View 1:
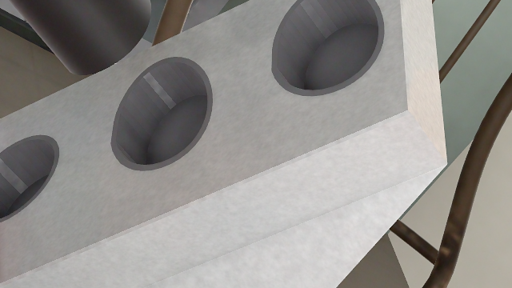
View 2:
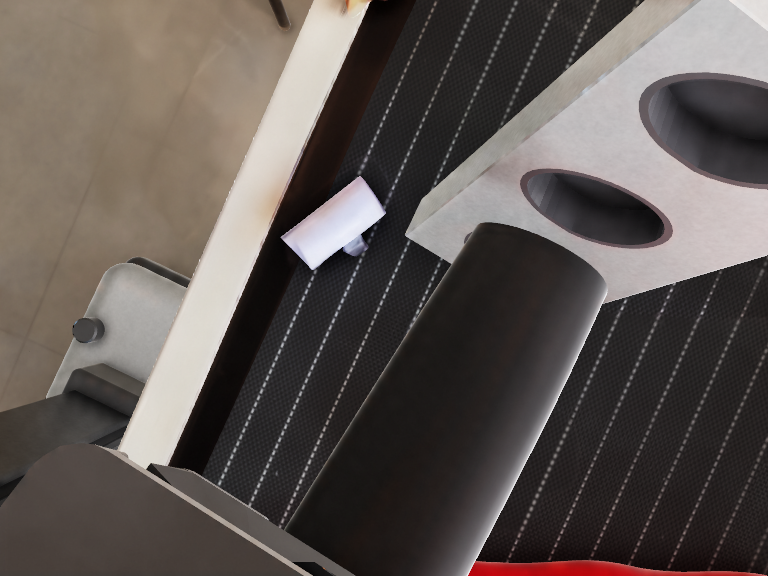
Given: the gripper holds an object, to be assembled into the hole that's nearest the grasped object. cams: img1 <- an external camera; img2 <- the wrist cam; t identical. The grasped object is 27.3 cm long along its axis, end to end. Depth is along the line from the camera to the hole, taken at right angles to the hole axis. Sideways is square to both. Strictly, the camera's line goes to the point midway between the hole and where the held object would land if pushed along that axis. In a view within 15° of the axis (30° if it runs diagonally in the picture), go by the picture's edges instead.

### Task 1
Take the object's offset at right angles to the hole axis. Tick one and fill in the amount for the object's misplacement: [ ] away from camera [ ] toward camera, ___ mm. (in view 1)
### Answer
Away from camera, 9.7 mm
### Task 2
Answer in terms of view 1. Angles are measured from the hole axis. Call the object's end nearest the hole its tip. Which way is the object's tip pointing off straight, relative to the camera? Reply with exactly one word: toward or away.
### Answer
toward
